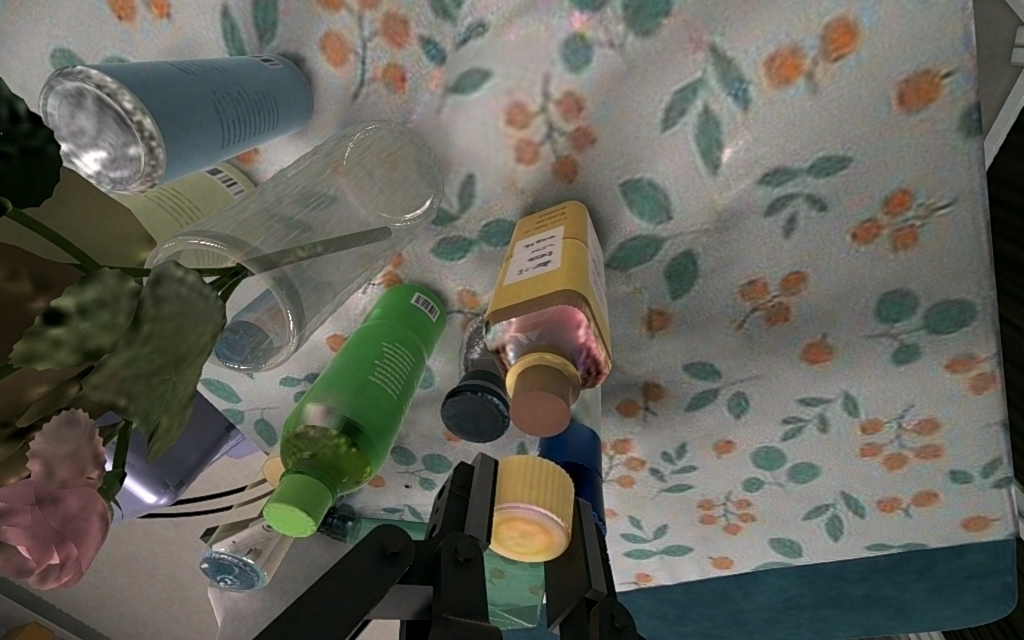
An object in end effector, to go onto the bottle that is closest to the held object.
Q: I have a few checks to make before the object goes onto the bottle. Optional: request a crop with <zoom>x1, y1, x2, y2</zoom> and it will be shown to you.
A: <zoom>430, 340, 690, 600</zoom>
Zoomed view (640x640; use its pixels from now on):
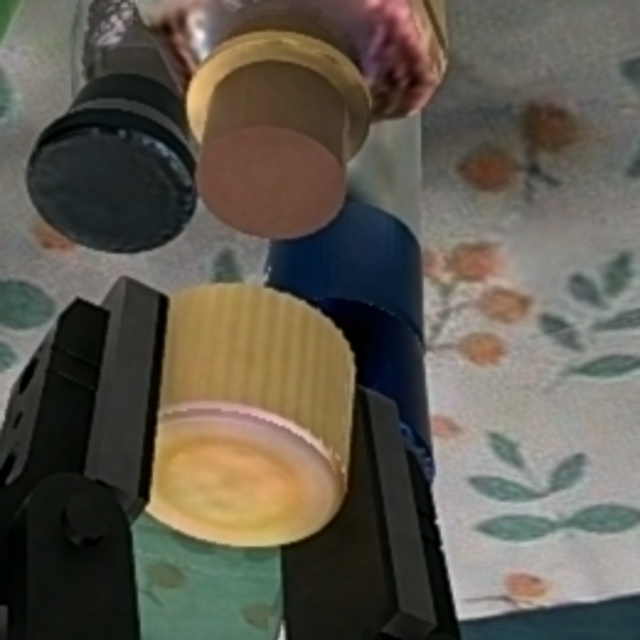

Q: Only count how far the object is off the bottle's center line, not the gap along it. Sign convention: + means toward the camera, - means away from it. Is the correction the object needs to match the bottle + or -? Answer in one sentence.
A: The correction is -.
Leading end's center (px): (245, 357)
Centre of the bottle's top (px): (270, 184)
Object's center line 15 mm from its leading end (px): (231, 451)
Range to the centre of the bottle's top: 20.3 cm
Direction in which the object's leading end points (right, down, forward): [0.16, -0.53, 0.83]
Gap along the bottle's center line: 39 mm
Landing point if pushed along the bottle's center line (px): (269, 170)
